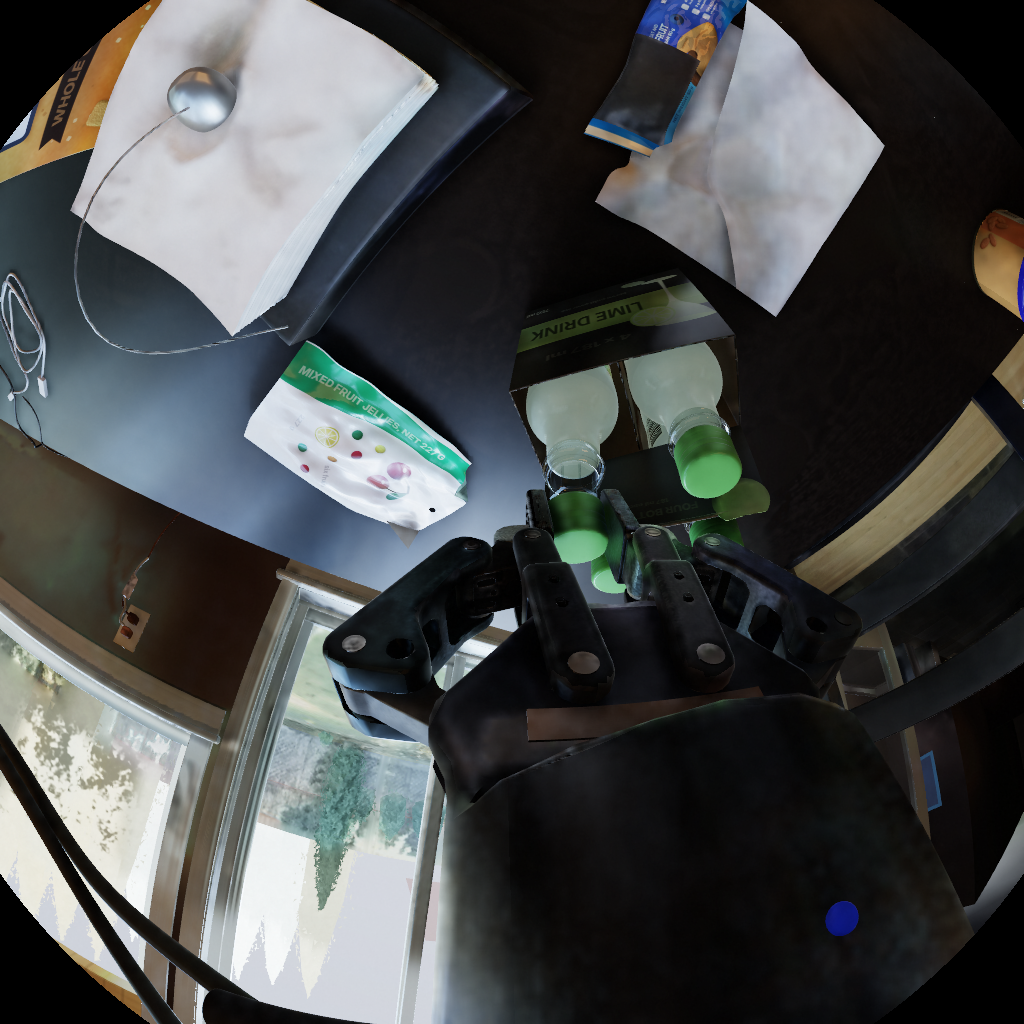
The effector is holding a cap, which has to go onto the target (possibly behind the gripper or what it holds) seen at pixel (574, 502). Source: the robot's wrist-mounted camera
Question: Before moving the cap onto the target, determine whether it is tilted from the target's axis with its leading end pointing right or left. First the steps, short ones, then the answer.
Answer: Leading end at (572, 511)
10 mm back along its center line: (575, 531)
If it were straight, that would be at (572, 530)
The difference has a component of 2.4 px right
At about 2.59 px/mm, that's 2.4 / 2.59 = 0.9 mm
Its rear end leans asin(0.9 / 10) = 5° that way, so its leading end points left
So: Left

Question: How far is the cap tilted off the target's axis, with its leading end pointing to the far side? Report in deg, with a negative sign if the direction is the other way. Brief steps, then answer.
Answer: If it were straight, the cap would be seen about 47° from end-on
It's seen about 52° from end-on
Its rear end leans 52 - 47 = 5° to the far side, so its leading end points to the near side
So: -5

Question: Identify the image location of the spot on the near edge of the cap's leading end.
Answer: (572, 490)

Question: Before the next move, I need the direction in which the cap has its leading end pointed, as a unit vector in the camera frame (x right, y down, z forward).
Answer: [-0.01, -0.79, 0.62]

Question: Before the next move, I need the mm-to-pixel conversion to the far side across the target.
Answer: 1.7

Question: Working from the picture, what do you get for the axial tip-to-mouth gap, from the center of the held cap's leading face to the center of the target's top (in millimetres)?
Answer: 4.5

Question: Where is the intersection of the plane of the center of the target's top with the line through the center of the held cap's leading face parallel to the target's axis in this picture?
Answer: (572, 503)
